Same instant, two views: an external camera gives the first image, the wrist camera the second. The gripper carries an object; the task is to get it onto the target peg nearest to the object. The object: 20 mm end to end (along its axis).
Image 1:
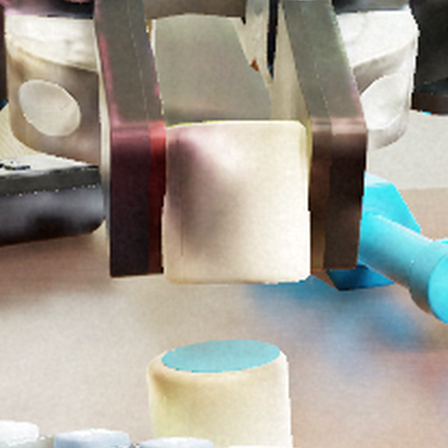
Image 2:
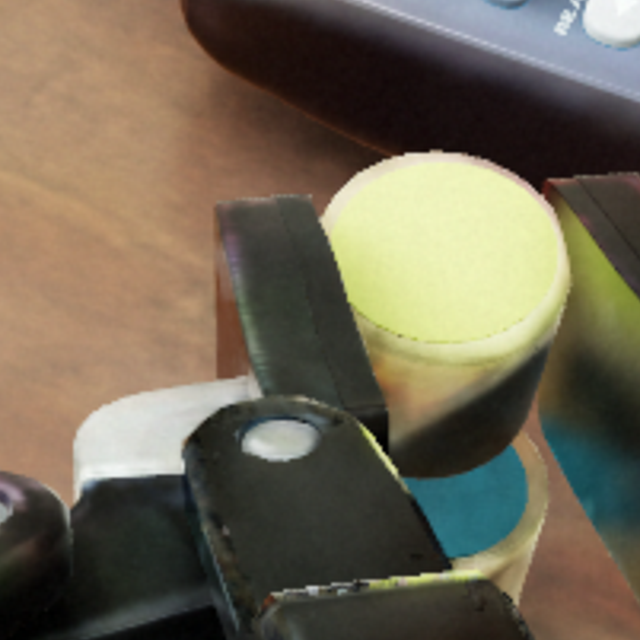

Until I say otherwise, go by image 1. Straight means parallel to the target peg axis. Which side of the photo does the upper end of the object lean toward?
The right.
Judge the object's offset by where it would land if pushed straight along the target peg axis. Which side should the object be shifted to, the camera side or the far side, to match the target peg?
The far side, 1.1 mm.
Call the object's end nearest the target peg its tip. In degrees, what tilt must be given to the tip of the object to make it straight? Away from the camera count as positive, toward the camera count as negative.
+10°
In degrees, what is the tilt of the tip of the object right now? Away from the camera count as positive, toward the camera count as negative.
-10°
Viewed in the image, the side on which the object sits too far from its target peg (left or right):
Right
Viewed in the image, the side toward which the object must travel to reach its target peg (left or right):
Left
